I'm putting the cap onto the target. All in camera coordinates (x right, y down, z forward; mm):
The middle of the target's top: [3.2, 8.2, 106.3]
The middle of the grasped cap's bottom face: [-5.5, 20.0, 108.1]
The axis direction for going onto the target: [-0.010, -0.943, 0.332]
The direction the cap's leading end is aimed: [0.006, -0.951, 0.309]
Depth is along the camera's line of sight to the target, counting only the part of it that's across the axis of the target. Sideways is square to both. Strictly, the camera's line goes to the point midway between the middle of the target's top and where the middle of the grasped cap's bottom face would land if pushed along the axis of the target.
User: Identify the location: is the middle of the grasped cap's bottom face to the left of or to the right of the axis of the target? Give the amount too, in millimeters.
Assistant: left, 8.8 mm

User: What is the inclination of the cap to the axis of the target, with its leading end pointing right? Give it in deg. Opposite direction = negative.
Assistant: +1

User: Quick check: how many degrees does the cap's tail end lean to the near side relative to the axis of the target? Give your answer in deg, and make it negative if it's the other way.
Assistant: -1

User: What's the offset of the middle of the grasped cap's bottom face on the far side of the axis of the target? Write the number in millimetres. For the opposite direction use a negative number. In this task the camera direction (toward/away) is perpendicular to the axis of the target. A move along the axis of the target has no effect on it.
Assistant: +5.7
